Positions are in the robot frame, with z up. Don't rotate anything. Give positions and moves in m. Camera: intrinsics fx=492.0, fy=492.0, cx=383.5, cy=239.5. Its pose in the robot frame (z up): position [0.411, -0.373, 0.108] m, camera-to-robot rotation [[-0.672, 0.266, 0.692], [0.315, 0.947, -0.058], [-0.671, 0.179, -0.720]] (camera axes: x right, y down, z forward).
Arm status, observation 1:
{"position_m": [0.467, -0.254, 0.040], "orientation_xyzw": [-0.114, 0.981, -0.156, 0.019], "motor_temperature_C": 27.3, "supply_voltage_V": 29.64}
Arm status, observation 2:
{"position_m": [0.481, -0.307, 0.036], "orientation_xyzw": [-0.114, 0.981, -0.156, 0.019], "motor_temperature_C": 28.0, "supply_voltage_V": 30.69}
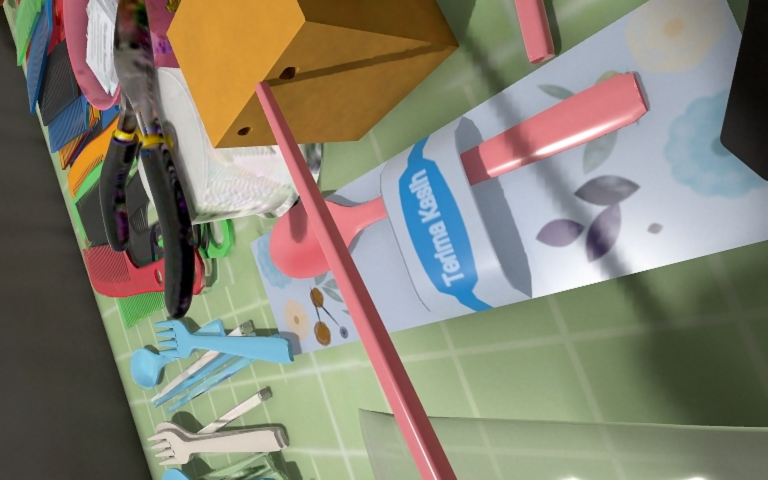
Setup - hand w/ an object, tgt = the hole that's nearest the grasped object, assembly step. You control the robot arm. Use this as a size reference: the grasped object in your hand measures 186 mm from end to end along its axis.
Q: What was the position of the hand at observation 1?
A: [0.467, -0.254, 0.040]

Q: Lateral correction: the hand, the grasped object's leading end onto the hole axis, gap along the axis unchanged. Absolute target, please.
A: [0.476, -0.308, 0.030]
